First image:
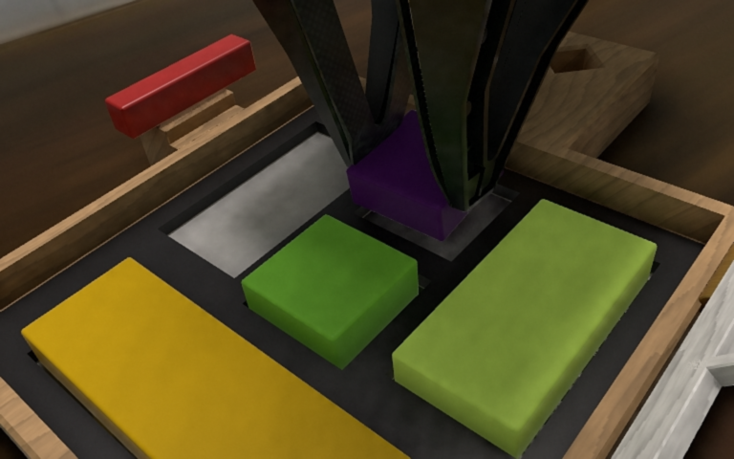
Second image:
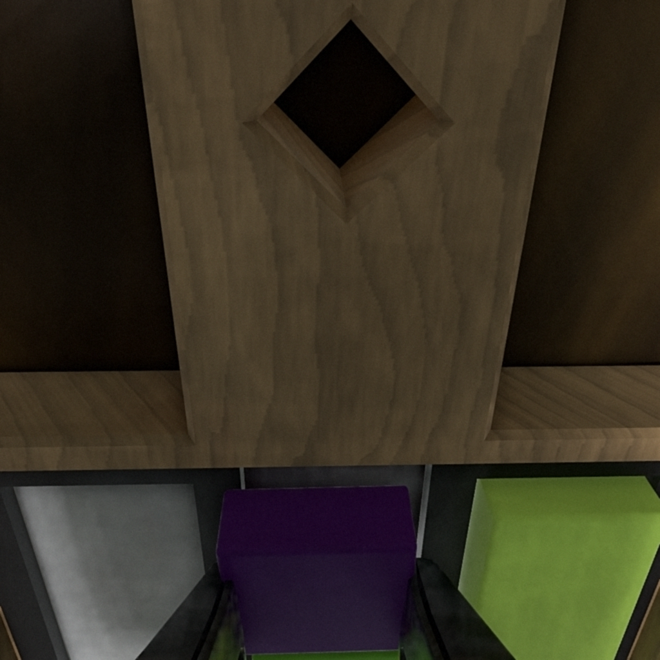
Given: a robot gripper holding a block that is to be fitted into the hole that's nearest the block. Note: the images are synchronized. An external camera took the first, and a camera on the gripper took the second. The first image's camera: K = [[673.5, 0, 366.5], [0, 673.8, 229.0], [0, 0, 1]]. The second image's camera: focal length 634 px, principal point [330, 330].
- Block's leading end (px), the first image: [428, 188]
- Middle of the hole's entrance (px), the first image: [436, 203]
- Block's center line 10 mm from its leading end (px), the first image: [424, 157]
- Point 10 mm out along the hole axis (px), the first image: [435, 170]
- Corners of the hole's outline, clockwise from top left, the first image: [352, 213], [424, 154], [520, 192], [451, 262]
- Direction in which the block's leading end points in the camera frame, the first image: [0.16, 0.69, 0.71]
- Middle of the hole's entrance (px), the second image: [335, 529]
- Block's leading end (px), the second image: [318, 541]
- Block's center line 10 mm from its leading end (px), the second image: [318, 599]
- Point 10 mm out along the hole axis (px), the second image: [337, 580]
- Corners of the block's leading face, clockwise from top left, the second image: [223, 487], [408, 482], [398, 587], [240, 592]
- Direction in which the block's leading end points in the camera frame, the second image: [-0.02, -0.59, 0.81]
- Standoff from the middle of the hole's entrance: 3.0 mm
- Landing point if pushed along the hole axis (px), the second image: [317, 527]
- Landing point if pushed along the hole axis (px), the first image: [428, 197]
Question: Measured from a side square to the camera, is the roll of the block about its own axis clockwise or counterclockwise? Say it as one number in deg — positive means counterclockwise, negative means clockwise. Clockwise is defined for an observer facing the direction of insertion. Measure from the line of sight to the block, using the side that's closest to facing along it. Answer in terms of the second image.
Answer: 0.8
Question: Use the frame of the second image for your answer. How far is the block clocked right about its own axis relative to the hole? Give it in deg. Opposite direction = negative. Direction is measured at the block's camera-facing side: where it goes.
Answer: -1.3
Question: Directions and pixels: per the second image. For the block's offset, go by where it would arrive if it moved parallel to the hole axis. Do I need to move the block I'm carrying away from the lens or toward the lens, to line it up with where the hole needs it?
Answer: I need to move it away from the lens.
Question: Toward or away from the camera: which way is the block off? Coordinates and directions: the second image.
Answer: Toward the camera
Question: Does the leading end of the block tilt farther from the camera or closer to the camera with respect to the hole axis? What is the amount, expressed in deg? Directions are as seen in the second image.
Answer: 5.7° closer
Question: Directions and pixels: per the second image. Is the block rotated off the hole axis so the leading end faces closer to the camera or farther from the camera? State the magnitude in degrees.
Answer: 5.7° closer
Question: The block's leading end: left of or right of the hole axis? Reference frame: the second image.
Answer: Left
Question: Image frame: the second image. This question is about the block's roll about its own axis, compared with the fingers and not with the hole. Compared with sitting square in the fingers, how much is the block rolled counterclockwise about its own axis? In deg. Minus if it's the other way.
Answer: 0.4
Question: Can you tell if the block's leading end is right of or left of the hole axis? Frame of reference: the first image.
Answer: Left
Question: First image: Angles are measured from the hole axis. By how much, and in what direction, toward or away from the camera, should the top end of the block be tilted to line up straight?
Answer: 4.2° away from the camera
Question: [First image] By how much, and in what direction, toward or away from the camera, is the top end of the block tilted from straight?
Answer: 4.2° toward the camera
